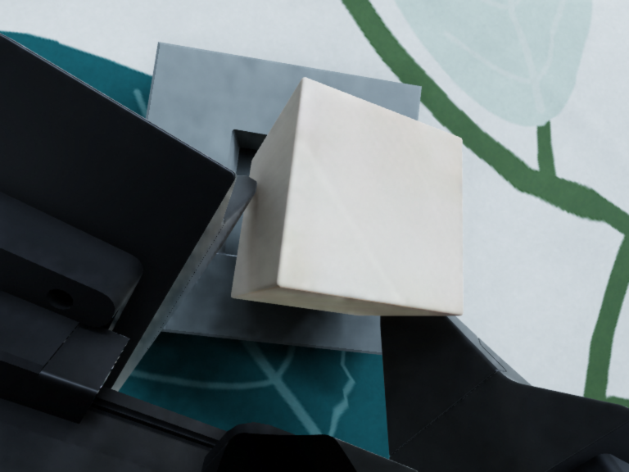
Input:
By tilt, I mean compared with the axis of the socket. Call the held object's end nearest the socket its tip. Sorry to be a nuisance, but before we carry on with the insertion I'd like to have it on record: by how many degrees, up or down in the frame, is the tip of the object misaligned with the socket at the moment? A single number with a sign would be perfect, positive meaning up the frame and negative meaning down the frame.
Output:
-8.1°
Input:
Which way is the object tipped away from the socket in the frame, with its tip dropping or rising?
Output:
dropping
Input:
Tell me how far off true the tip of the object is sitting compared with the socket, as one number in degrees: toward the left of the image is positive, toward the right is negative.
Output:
18.1°
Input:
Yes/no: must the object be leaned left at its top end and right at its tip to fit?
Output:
yes
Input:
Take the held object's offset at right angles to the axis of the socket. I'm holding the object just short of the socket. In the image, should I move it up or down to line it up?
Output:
up
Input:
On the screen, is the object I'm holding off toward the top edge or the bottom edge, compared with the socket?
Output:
bottom
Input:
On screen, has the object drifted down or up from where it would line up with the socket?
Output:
Down
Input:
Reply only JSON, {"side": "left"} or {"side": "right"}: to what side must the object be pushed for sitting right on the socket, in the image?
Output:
{"side": "left"}
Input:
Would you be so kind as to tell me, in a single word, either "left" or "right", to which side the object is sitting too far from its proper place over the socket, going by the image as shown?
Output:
right
